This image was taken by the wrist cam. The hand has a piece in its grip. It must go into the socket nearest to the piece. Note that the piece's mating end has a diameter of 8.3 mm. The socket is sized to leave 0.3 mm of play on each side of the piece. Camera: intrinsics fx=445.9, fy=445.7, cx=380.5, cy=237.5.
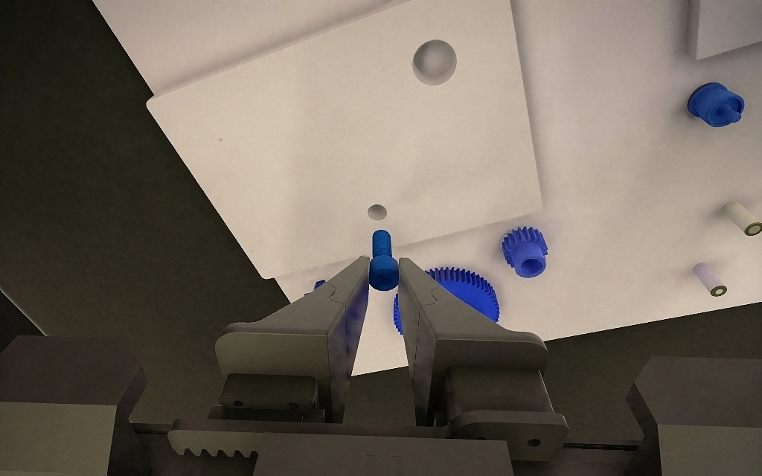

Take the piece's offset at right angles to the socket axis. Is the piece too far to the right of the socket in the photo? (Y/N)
Y
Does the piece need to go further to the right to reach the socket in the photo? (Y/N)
N
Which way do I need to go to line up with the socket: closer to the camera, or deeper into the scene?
Deeper into the scene.
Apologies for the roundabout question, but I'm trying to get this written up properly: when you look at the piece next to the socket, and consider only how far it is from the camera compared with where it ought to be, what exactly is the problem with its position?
It's too close to the camera
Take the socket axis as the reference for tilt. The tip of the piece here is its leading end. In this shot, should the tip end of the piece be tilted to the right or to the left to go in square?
It should be tilted to the right.
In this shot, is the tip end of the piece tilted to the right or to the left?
It's tilted to the left.
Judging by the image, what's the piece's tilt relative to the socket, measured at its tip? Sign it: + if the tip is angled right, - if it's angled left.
-4°
